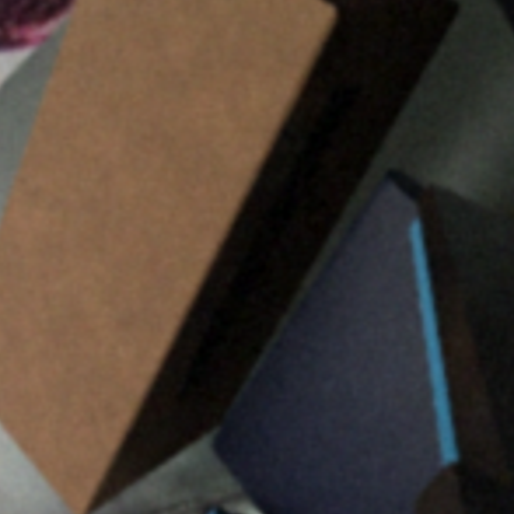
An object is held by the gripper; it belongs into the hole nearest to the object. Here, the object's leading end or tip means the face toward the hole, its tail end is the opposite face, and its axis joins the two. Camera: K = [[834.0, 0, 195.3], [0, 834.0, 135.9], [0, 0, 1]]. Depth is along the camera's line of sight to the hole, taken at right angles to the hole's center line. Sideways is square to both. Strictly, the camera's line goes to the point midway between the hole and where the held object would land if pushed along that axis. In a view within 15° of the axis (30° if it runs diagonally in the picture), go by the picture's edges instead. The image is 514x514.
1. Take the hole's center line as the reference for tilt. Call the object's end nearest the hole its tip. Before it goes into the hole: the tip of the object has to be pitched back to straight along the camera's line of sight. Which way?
Toward the lens

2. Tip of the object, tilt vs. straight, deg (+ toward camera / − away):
-5°

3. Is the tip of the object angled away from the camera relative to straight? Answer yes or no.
yes

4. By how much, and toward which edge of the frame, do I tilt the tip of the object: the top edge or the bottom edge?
6° toward the bottom edge

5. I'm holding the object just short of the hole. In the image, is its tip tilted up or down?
Up

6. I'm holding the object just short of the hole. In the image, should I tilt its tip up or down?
Down

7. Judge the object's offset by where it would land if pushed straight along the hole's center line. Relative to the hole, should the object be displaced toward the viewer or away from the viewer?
Toward the viewer

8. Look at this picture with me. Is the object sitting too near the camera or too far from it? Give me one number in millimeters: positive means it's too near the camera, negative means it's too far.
-7.4 mm

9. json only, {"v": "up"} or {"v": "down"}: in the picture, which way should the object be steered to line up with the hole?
{"v": "up"}
